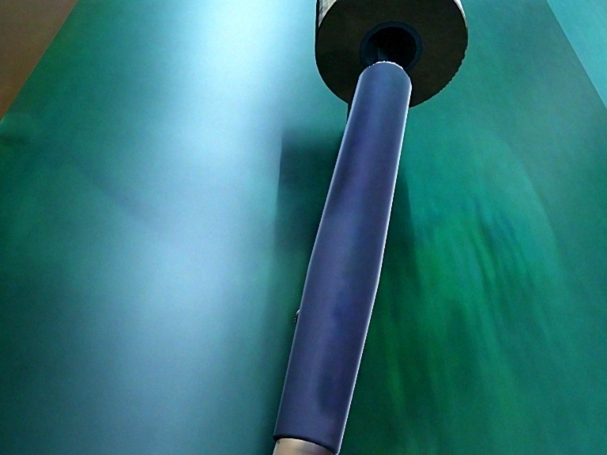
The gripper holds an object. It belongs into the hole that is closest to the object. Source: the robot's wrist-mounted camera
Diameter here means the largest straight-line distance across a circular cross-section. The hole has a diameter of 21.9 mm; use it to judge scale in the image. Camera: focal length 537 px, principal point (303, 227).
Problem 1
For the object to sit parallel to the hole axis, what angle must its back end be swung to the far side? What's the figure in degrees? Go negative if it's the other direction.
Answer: -0.8

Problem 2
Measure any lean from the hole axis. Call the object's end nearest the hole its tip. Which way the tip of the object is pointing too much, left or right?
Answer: It points too much to the right.

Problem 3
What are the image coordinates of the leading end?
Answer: (385, 79)

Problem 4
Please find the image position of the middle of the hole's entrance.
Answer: (390, 50)

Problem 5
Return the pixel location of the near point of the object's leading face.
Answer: (382, 59)

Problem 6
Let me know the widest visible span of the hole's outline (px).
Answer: 53 px

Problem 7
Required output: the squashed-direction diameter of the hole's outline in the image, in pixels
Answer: 45 px

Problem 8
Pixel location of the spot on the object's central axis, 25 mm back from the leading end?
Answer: (376, 120)

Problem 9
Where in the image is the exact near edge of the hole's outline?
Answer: (387, 27)

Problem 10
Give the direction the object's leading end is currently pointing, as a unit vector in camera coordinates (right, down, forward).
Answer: [0.22, -0.77, 0.59]

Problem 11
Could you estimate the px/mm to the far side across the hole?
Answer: 2.1

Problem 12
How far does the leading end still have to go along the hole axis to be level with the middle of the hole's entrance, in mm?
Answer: 21.6 mm

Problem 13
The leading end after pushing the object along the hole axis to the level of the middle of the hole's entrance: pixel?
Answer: (382, 51)

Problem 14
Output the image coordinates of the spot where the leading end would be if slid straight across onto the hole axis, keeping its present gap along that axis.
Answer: (394, 79)

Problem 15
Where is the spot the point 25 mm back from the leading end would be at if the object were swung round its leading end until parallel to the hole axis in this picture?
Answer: (390, 118)
